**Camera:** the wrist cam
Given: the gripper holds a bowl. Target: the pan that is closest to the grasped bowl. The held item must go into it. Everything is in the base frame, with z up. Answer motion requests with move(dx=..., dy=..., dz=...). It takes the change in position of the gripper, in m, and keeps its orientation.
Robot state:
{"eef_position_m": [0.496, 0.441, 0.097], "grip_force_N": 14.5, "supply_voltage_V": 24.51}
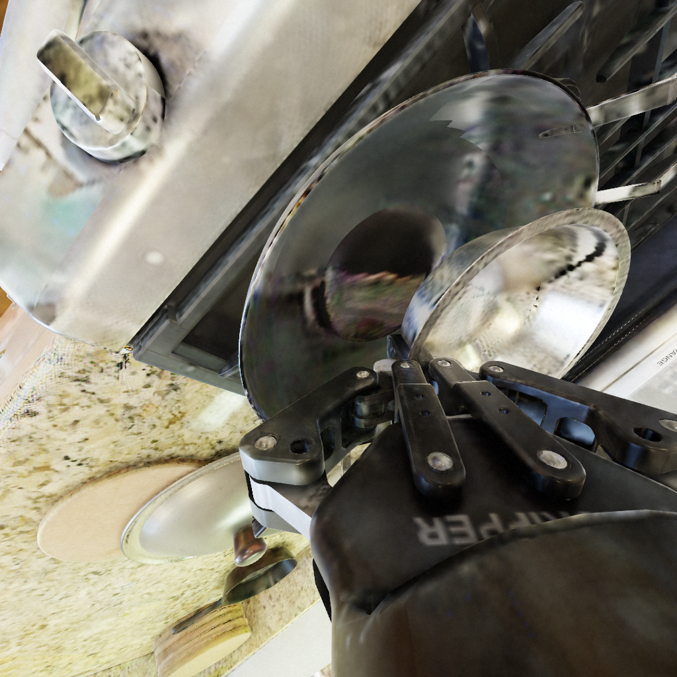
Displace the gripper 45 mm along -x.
move(dx=-0.045, dy=0.000, dz=0.000)
